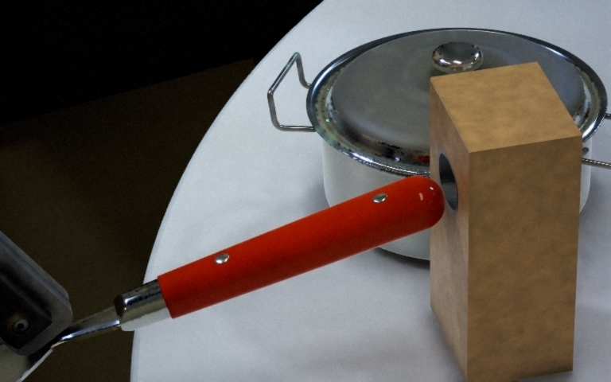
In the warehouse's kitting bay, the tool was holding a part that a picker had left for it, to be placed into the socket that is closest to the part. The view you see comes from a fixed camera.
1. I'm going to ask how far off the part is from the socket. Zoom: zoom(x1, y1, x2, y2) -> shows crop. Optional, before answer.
zoom(270, 40, 530, 300)
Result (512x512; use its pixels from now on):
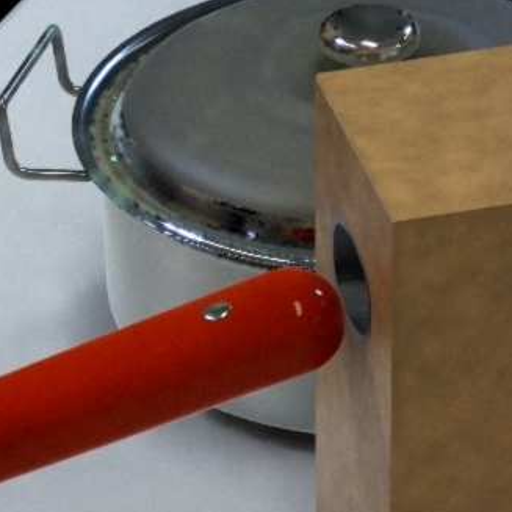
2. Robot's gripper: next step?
Swing the part's rear end 12° toward the top of the picture and 8° to the near side, pivoting on its leading end. Shift the part 3.1 mm toward the top of the picture and 2.0 mm to the near side. Then guide it straight in.
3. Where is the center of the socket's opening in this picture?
(350, 279)
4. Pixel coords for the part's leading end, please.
(341, 301)
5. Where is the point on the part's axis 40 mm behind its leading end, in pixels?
(92, 396)
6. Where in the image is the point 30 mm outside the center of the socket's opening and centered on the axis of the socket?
(155, 309)
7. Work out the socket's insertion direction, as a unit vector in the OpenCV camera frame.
[0.97, -0.15, 0.17]
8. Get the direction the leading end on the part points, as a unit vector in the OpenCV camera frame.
[0.93, -0.35, 0.03]
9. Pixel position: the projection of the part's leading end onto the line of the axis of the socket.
(341, 280)
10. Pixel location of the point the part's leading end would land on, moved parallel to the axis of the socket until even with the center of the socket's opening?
(350, 300)
